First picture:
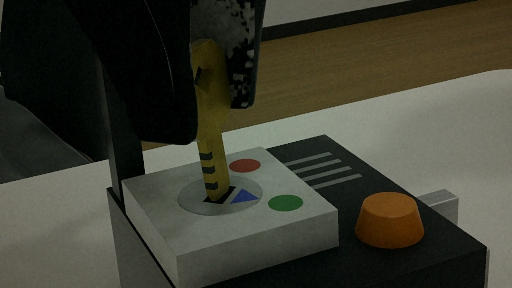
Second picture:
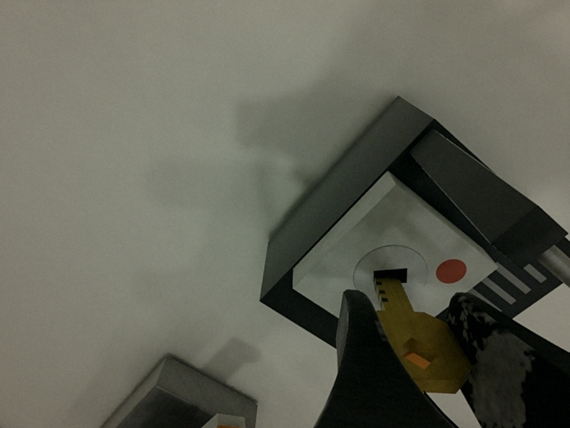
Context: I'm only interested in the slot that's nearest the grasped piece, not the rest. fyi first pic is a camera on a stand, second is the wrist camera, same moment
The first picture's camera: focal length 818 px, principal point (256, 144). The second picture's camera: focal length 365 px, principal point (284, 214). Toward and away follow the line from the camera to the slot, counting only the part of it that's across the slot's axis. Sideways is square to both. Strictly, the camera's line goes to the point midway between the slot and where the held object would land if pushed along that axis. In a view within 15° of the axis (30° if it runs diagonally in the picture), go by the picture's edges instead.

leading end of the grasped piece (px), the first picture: (219, 196)
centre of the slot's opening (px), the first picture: (219, 194)
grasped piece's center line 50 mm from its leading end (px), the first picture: (194, 58)
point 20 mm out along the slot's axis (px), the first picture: (215, 141)
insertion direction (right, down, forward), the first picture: [0.06, 0.91, 0.41]
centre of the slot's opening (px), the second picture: (390, 276)
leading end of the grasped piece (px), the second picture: (385, 279)
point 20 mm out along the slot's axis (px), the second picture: (402, 310)
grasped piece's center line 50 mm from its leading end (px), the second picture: (422, 374)
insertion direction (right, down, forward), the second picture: [0.04, -0.45, 0.89]
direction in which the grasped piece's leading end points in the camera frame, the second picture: [0.05, -0.36, 0.93]
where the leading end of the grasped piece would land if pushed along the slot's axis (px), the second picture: (385, 279)
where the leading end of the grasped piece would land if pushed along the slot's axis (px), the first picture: (220, 197)
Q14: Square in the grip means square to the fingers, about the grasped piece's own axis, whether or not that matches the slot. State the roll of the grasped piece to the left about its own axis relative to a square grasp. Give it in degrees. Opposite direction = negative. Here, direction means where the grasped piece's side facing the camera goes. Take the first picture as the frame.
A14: -3
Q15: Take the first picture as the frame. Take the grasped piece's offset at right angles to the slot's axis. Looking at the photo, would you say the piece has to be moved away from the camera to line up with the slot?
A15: Yes
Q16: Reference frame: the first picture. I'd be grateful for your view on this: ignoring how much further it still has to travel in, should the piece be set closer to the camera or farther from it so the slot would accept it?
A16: farther
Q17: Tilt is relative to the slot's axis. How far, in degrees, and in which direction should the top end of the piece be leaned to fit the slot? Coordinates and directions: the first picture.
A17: 5° to the right
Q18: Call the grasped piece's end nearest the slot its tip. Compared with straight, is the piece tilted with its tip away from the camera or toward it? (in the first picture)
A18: It's tilted with its tip toward the camera.
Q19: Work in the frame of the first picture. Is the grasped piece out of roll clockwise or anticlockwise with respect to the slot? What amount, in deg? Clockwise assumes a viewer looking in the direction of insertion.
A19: clockwise, 8°
